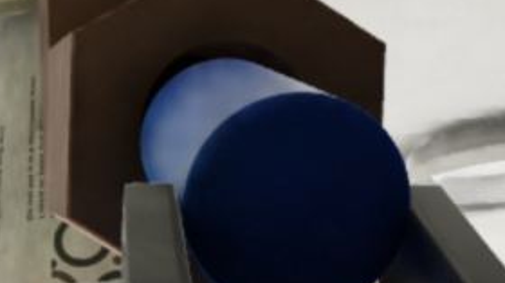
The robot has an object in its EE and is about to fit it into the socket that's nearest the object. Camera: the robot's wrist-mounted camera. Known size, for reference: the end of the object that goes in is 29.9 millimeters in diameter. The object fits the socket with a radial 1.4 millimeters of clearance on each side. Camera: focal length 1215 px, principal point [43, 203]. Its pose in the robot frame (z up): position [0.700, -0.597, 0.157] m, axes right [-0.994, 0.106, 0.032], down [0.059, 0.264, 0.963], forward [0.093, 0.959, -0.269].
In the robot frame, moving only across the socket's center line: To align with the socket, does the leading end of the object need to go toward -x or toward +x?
-x
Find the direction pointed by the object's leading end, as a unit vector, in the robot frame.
[0.09, 0.89, -0.45]
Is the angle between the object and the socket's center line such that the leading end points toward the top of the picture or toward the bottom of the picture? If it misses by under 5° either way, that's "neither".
Up
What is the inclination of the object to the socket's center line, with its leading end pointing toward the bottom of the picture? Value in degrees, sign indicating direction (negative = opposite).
-8.8
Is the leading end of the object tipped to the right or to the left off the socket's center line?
Right
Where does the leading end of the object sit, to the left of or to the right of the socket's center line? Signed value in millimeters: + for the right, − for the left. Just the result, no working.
-2.3
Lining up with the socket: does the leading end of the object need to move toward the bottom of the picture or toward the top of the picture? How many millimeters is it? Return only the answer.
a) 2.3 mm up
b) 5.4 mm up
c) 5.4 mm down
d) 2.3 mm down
a
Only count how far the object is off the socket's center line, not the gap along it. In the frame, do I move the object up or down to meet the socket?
up
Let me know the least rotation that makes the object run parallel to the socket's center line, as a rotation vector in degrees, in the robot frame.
[8, -3, -5]
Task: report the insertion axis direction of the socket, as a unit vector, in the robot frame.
[0.19, 0.93, -0.31]
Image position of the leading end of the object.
[223, 142]
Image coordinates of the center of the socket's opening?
[228, 130]
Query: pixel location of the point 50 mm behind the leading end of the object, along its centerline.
[280, 193]
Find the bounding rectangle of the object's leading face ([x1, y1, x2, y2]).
[140, 58, 306, 223]
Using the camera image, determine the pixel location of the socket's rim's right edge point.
[315, 130]
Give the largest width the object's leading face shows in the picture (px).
169 px
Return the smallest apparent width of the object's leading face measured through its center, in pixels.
163 px
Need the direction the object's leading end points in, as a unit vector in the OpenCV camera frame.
[-0.01, -0.19, 0.98]
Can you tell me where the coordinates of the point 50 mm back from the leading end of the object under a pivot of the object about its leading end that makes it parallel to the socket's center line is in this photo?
[315, 137]
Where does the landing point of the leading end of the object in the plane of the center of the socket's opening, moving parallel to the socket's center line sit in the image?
[216, 142]
